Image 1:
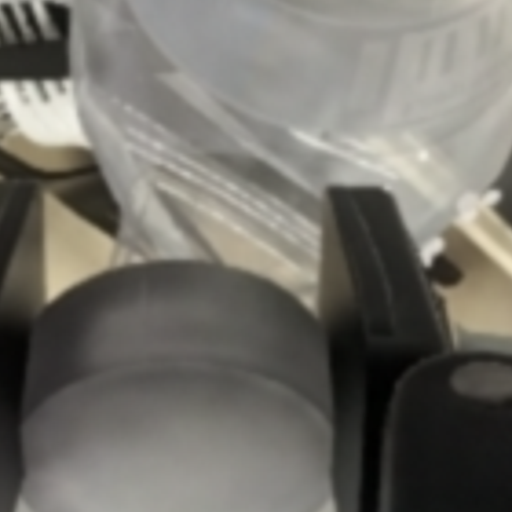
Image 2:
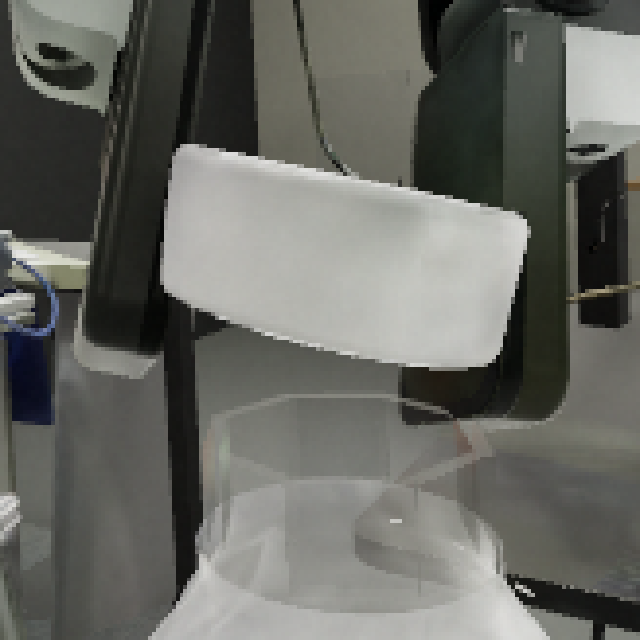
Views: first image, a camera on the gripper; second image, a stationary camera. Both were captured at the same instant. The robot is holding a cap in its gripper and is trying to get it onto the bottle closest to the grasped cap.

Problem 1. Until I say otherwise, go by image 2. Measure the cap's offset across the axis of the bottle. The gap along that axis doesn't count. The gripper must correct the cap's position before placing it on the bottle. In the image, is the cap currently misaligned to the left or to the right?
To the left
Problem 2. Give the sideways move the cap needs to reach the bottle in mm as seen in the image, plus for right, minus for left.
+1.5 mm
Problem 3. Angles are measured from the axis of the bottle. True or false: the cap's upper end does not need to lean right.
true
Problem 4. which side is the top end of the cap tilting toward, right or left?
right
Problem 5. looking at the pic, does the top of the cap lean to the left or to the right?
right
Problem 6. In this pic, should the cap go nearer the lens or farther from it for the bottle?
Nearer
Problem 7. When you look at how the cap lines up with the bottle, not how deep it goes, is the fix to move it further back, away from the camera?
No
